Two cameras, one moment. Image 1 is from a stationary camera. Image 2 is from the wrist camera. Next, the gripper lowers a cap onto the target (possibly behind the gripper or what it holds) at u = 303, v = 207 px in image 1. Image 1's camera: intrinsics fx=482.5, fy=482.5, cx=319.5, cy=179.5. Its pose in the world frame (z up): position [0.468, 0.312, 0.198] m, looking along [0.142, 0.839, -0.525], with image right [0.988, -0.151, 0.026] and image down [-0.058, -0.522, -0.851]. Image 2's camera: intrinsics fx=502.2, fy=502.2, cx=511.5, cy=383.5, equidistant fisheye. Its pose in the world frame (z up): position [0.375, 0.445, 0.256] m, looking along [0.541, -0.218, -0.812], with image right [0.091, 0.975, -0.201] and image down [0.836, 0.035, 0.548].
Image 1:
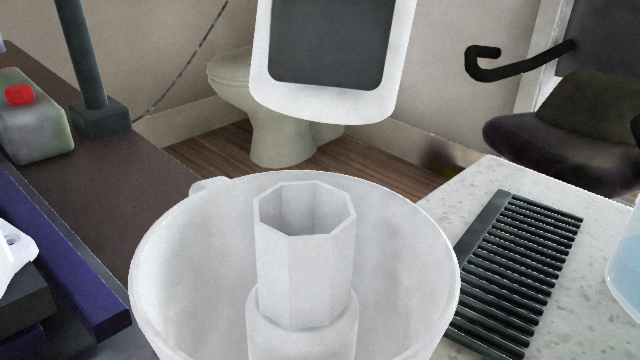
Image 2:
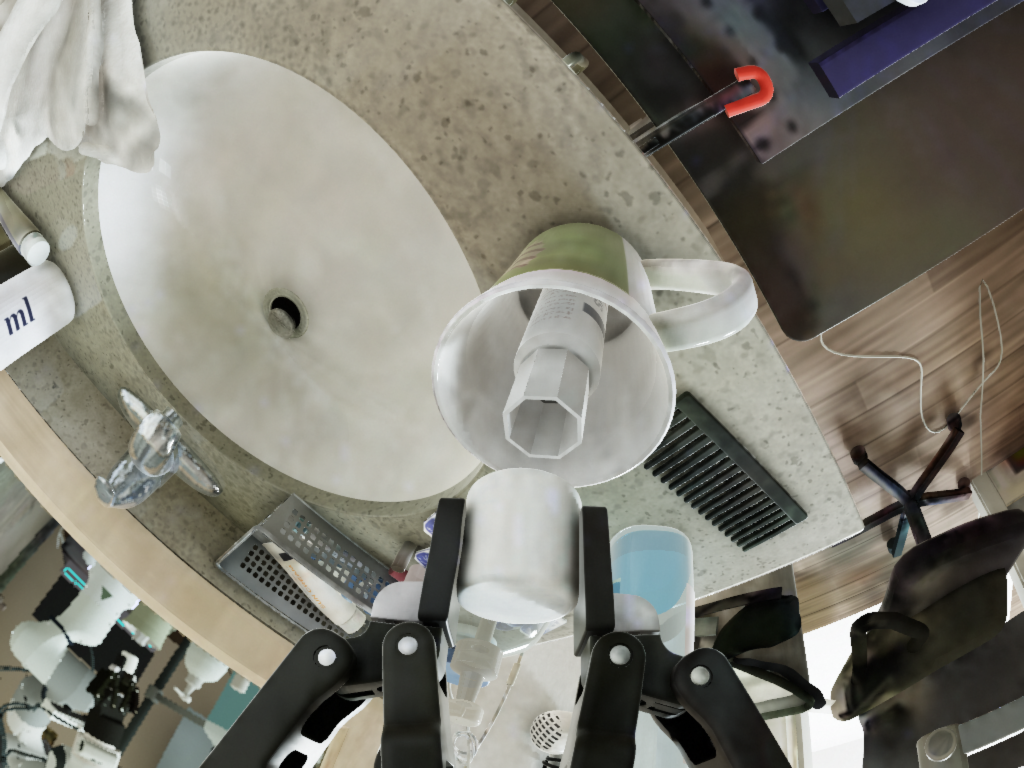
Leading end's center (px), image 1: [320, 103]
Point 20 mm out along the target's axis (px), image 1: [304, 141]
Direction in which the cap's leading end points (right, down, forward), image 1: [-0.15, 0.90, 0.40]
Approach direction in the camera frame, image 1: [-0.03, 0.85, 0.52]
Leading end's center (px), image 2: [524, 500]
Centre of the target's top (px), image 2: [542, 428]
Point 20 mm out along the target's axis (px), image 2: [532, 468]
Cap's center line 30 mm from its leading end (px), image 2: [517, 590]
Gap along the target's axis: 30.4 mm
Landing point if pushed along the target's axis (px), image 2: [540, 436]
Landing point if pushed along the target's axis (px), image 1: [317, 208]
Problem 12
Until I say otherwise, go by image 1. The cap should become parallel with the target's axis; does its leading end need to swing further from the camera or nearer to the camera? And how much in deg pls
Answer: Further, 8°
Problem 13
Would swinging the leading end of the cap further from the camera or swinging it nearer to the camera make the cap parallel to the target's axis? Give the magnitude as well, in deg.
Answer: Further, 8°
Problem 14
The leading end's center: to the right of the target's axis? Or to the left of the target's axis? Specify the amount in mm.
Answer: Right, 3.9 mm
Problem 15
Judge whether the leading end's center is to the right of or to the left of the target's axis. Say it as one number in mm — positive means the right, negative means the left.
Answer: 3.9
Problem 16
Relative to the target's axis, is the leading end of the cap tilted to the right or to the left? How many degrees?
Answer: Left, 7°
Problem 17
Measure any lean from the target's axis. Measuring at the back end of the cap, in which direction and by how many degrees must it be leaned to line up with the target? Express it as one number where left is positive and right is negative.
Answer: +7°
